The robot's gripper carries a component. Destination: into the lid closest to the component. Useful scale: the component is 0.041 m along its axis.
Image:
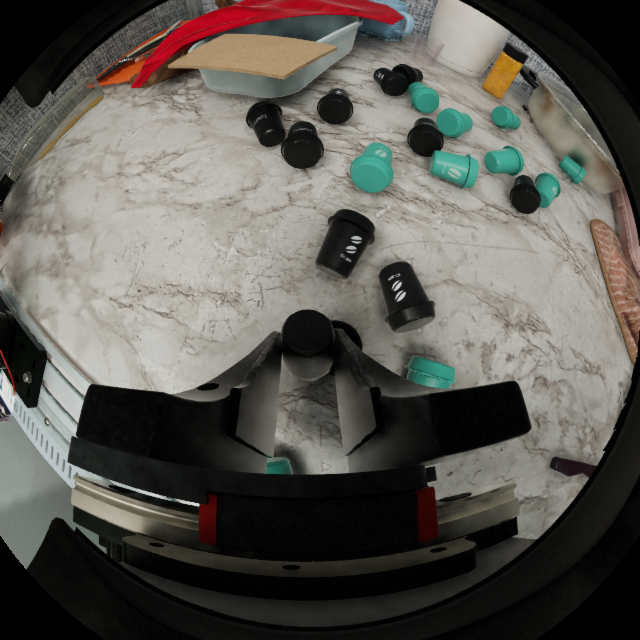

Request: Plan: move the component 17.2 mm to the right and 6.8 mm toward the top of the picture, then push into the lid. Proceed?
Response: No. Swing the component's back end 16° toward the bottom of the picture, pivoting on its leading end. Then make that move, and push it straight in.
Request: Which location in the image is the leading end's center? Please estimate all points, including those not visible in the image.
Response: (308, 357)
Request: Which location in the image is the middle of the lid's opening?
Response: (335, 347)
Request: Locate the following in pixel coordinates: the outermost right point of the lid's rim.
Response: (359, 347)
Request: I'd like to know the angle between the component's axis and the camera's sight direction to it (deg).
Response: 18
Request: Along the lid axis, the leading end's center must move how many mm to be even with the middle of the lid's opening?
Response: Hard to tell when looking along the axis: roughly 3 to 21 mm. A side view would help.
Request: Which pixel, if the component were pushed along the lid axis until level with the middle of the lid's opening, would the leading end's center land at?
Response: (308, 358)
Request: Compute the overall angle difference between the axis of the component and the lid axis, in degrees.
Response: 16
